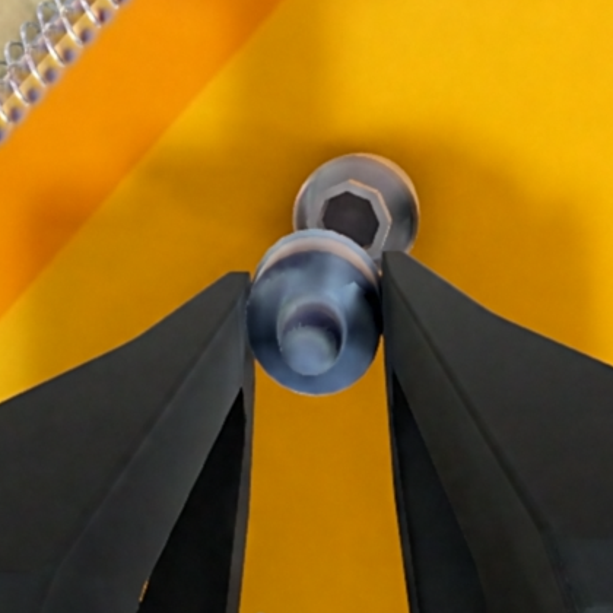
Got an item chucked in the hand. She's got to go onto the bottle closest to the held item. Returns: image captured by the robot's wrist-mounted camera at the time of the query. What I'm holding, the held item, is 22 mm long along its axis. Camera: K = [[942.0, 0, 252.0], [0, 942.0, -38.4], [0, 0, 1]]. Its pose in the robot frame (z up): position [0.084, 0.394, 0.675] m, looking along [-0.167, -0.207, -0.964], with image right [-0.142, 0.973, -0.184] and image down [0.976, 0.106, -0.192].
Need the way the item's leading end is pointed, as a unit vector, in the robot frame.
[-0.05, -0.09, -0.99]
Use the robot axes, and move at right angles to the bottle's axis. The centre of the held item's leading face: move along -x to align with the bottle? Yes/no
Yes
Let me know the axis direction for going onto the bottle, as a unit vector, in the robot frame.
[0.00, 0.00, -1.00]
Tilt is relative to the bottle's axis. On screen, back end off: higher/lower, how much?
Lower, 4°
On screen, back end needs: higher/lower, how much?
Higher, 4°
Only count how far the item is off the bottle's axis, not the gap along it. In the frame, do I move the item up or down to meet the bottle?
up
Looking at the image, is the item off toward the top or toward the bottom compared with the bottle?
It's off toward the bottom of the image.
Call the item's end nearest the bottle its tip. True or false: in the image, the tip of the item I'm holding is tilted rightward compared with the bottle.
False
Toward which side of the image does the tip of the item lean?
Left
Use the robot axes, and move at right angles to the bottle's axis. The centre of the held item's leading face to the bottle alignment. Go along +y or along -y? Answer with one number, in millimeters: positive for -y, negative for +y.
-0.2
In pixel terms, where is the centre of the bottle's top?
[347, 223]
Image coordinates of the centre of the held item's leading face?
[318, 298]
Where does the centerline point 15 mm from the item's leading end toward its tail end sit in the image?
[313, 329]
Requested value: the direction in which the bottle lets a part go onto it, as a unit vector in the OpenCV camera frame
[0.18, 0.19, 0.96]
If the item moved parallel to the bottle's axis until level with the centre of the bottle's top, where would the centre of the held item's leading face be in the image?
[340, 269]
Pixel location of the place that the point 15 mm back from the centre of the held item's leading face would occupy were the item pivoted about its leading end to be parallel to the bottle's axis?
[302, 319]
